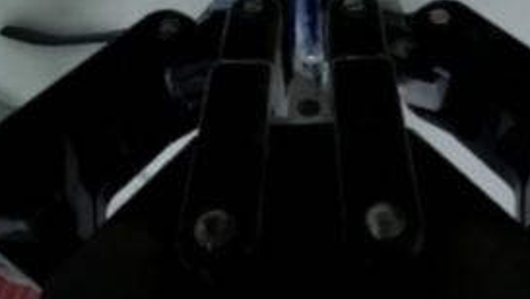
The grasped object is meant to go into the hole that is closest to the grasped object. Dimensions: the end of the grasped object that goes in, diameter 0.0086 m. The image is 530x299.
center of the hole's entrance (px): [308, 107]
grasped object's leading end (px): [317, 95]
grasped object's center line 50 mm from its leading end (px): [313, 48]
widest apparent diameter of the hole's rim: 24 px
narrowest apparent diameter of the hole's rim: 19 px
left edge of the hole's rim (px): [297, 107]
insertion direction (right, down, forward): [-0.02, 0.63, 0.78]
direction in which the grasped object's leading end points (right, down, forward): [0.03, 0.38, 0.92]
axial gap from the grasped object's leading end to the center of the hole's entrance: 3.6 mm
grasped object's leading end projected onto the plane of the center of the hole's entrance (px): [316, 99]

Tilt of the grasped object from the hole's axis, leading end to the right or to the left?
right

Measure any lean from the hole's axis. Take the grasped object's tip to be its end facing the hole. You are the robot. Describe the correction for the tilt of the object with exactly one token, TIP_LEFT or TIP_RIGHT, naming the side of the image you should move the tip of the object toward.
TIP_LEFT

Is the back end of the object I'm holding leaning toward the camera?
Yes.

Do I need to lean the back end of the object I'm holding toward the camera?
No.

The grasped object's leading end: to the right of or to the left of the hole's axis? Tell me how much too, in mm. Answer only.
right, 3.8 mm

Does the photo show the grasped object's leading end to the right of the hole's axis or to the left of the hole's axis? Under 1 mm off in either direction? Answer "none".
right

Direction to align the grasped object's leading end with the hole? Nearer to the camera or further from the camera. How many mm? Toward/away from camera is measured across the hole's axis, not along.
nearer, 5.0 mm

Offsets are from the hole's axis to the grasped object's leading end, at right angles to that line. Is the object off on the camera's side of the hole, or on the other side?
the other side
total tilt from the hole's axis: 16°
